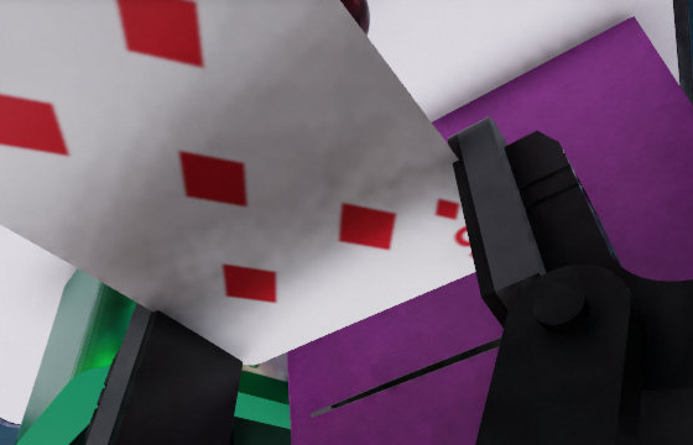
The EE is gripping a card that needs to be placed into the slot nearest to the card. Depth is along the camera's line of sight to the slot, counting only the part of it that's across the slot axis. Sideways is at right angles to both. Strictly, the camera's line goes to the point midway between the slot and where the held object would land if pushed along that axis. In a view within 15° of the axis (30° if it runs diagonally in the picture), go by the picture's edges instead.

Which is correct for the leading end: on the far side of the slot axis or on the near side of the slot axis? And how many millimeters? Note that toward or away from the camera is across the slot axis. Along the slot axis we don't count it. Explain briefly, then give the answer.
Leading end at [375, 313], slot at [436, 366]
Gap along the axis ≈ 39.9 mm
Pushed straight in, it lands at [470, 393]
Its miss has a component of 43.2 px to the near side
Scale that way ≈ 3.98 px/mm
Offset = 43.2 / 3.98 = 10.9 mm
Final answer: 10.9 mm to the near side

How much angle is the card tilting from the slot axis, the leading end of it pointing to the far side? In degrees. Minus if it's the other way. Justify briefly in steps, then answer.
If it were straight, the card would be seen about 41° from end-on
It's seen about 40° from end-on
Its back end leans 41 - 40 = 1° to the near side, so its leading end points to the far side
Final answer: +1

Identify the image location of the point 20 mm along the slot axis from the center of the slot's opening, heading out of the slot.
[393, 329]

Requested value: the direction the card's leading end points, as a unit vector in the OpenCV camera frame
[0.55, 0.50, 0.67]

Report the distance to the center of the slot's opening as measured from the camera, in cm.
16.3 cm

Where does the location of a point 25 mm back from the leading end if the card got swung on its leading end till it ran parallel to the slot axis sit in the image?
[291, 243]
